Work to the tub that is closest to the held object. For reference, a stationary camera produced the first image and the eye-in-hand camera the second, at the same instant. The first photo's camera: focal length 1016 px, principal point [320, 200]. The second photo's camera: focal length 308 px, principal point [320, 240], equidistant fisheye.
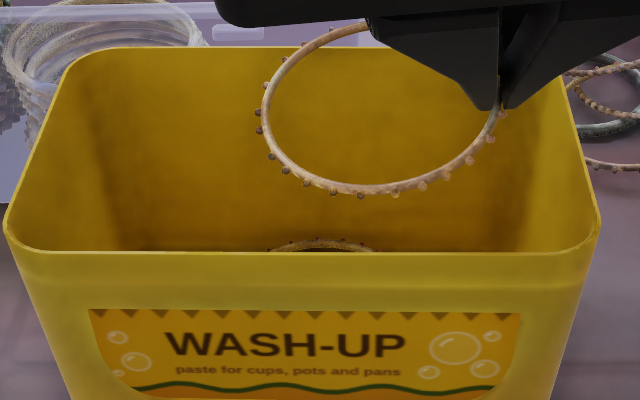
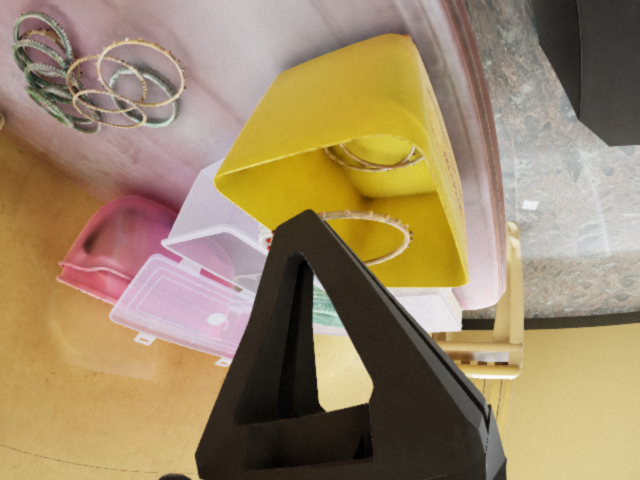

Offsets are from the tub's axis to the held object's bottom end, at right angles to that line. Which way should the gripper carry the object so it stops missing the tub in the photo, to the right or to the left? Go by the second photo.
It should carry it to the right.

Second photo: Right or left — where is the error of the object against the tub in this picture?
Left

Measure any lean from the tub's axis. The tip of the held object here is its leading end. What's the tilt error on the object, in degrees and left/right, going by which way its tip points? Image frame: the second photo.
13° left

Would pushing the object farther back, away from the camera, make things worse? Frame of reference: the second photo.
No
